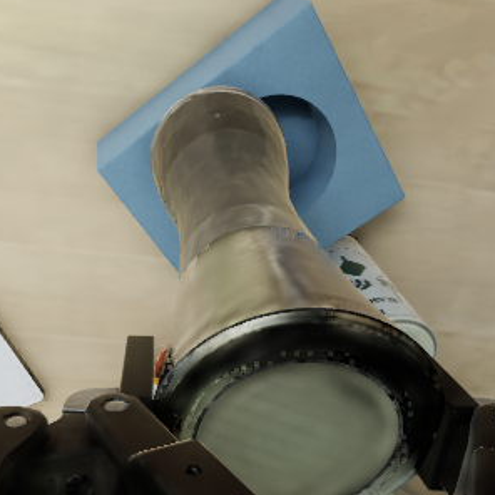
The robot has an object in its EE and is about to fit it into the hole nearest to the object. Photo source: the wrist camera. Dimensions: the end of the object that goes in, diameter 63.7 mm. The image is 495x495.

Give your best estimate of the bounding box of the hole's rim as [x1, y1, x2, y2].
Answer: [209, 94, 336, 225]
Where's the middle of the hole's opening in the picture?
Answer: [272, 163]
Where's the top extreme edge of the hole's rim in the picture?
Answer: [280, 93]
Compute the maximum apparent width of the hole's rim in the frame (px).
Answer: 137 px
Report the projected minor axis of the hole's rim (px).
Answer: 120 px
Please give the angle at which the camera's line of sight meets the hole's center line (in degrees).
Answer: 22°
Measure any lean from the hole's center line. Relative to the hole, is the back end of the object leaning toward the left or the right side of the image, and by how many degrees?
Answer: Toward the left side, 4 degrees
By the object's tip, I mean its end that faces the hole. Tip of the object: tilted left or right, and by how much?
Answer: Right by 4°
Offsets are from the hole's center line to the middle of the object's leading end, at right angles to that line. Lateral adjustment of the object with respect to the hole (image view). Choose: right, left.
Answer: Right
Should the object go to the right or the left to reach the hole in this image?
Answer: The right
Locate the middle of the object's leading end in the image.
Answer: [217, 159]
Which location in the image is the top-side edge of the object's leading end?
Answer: [222, 85]
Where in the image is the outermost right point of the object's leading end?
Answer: [285, 159]
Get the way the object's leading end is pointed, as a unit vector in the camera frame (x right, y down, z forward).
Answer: [0.01, -0.60, 0.80]
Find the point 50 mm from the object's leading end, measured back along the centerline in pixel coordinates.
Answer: [227, 199]
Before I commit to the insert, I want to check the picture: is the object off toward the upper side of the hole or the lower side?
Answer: It's off toward the upper side in the picture.
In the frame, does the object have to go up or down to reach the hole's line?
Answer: It has to go down in the frame.
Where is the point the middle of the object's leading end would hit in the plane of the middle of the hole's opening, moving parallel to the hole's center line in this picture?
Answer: [212, 149]
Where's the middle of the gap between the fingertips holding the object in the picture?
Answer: [264, 364]
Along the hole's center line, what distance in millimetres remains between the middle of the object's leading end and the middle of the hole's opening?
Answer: 16 mm
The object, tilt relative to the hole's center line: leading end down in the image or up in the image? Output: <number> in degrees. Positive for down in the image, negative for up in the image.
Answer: -1
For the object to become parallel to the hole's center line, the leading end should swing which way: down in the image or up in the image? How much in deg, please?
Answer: Down, 1°
